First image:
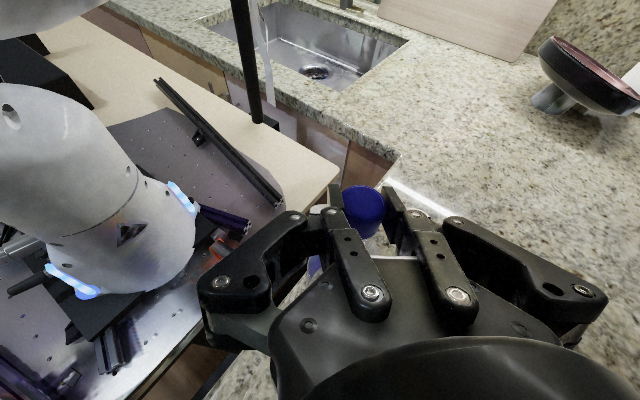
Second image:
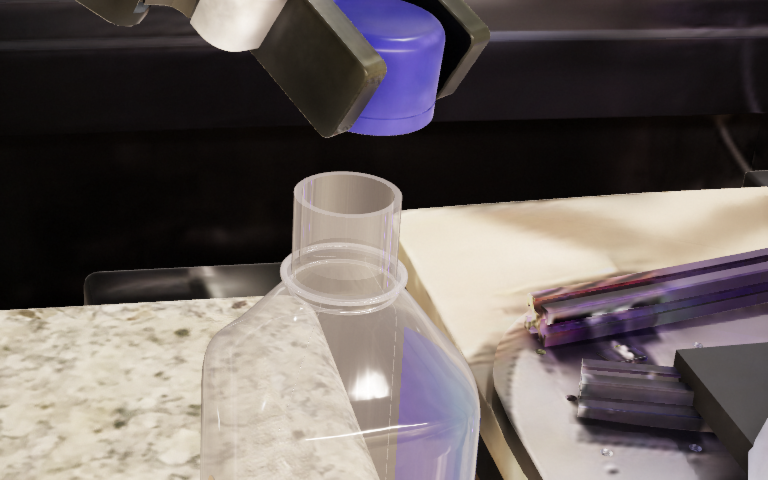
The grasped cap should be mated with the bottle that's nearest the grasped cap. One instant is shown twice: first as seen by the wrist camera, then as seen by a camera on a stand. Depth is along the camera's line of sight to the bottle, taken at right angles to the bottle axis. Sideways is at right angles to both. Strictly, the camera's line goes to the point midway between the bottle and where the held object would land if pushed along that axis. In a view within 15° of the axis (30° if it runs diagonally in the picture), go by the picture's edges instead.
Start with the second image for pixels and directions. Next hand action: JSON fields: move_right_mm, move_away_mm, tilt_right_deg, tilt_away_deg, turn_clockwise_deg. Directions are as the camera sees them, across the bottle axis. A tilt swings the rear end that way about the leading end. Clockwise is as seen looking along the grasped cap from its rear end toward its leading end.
{"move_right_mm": -3.3, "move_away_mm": -1.9, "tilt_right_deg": -3, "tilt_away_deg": 3, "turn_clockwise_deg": 0}
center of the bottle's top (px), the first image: [357, 236]
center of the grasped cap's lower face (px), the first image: [357, 220]
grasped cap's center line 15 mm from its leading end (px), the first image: [361, 207]
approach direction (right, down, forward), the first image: [-0.05, 0.57, 0.82]
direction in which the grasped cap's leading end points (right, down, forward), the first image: [-0.05, 0.63, 0.78]
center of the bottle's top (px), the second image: [348, 193]
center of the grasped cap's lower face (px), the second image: [367, 107]
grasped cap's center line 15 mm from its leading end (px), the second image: [375, 45]
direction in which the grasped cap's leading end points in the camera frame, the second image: [-0.12, 0.86, 0.49]
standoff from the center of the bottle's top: 21.1 mm
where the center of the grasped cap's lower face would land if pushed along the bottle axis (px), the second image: [362, 191]
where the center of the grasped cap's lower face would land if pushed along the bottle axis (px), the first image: [352, 234]
